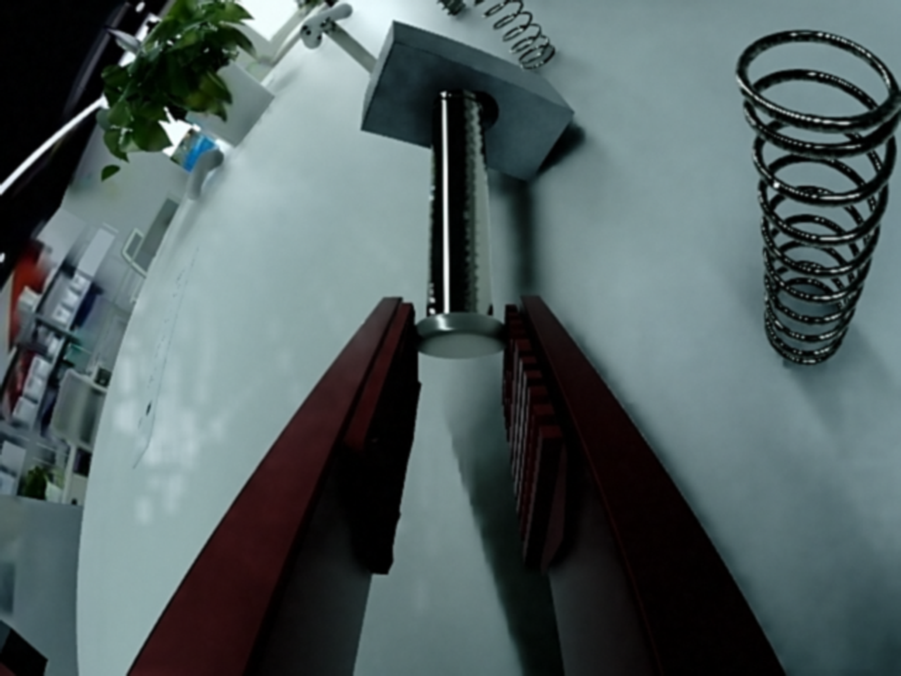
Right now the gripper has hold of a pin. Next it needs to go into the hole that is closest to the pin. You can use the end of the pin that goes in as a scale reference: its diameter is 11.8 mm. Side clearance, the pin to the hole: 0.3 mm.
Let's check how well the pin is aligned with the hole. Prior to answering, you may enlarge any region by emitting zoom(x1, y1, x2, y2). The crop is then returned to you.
zoom(330, 60, 550, 280)
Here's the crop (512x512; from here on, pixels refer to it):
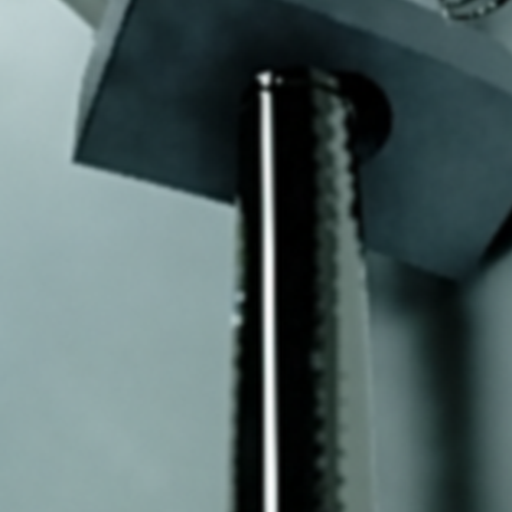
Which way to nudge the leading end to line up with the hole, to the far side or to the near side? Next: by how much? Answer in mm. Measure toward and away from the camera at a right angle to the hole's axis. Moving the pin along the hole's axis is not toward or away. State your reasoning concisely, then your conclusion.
Leading end at [297, 107], hole at [336, 122]
Gap along the axis ≈ 2.5 mm
Pushed straight in, it lands at [293, 98]
Its miss has a component of 36.4 px to the near side
Scale that way ≈ 8.23 px/mm
Offset = 36.4 / 8.23 = 4.4 mm
=> 4.4 mm to the far side
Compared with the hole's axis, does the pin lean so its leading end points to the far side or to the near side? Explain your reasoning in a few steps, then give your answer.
Leading end at [297, 107]
30 mm back along its center line: [299, 336]
If it were straight, that would be at [346, 256]
The difference has a component of 71.2 px to the far side
At about 9.77 px/mm, that's 71.2 / 9.77 = 7.3 mm
Its rear end leans asin(7.3 / 30) = 14° that way, so its leading end points to the near side
=> Near side
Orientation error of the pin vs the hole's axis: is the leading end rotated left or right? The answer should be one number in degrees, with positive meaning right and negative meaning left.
12
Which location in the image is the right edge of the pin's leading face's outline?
[352, 96]
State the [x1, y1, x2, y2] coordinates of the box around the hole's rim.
[278, 71, 392, 171]
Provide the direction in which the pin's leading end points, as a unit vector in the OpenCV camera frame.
[0.00, -0.95, 0.30]
